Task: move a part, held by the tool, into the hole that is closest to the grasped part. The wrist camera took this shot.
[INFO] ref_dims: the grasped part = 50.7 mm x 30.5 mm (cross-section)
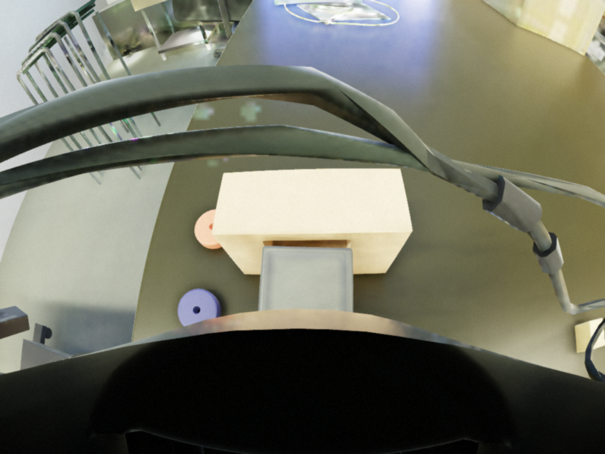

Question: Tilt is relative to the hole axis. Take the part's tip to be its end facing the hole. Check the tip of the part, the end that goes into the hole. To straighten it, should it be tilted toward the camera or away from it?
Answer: Away from it

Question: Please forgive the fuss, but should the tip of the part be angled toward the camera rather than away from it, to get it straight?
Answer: No

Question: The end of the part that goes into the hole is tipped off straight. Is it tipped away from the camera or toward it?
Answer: toward

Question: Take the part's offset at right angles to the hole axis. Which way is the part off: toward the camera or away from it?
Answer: Toward the camera, 6.8 mm.
